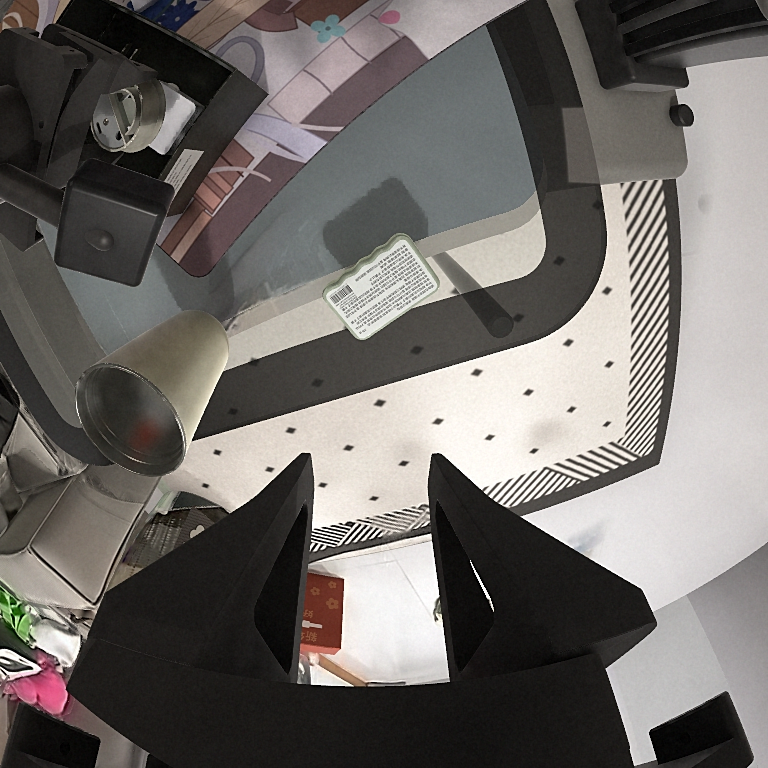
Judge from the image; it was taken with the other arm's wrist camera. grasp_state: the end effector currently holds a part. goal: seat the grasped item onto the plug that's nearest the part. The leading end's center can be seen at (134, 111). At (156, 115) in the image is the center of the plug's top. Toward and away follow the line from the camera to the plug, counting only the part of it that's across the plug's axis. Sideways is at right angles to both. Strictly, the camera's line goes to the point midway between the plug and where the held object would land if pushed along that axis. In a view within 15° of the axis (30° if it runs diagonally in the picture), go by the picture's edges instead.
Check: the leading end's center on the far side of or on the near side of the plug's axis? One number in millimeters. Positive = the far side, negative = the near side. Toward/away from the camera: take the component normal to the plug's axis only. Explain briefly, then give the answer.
Leading end at (134, 111), plug at (156, 115)
Gap along the axis ≈ 32.7 mm
Pushed straight on, it lands at (158, 116)
Its miss has a component of 2.3 px to the near side
Scale that way ≈ 1.06 px/mm
Offset = 2.3 / 1.06 = 2.2 mm
Final answer: -2.2

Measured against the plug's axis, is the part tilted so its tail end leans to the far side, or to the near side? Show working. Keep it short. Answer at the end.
If it were straight, the part would be seen about 37° from end-on
It's seen about 43° from end-on
Its tail end leans 43 - 37 = 6° to the far side, so its leading end points to the near side
Final answer: Far side
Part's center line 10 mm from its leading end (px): (124, 112)
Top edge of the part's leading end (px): (144, 70)
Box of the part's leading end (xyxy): [106, 70, 166, 151]
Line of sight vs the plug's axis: 33 degrees
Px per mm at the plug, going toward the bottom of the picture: 1.3
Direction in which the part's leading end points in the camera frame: [0.14, -0.63, 0.77]
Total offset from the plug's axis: 2.2 mm
